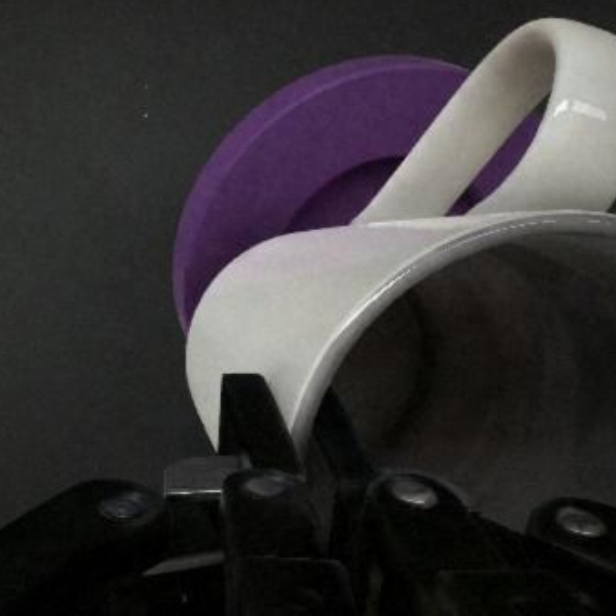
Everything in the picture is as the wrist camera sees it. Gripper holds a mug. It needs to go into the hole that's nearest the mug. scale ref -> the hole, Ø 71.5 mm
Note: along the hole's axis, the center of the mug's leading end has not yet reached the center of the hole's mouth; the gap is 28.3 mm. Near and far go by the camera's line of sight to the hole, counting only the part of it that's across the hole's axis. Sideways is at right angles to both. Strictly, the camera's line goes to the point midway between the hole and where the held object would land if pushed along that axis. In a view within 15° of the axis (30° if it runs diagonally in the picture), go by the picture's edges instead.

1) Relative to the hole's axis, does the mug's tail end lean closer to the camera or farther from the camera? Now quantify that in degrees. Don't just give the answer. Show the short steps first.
Leading end at (308, 355)
50 mm back along its center line: (372, 391)
If it were straight, that would be at (389, 453)
The difference has a component of 49.9 px closer to the camera
At about 3.5 px/mm, that's 49.9 / 3.5 = 14.3 mm
Its tail end leans asin(14.3 / 50) = 17° that way, so its leading end points farther from the camera
=> Closer, 17°
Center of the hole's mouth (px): (383, 270)
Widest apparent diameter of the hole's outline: 243 px
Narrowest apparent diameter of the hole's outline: 198 px
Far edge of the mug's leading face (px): (397, 436)
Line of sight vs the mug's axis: 19°
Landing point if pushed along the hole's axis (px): (274, 312)
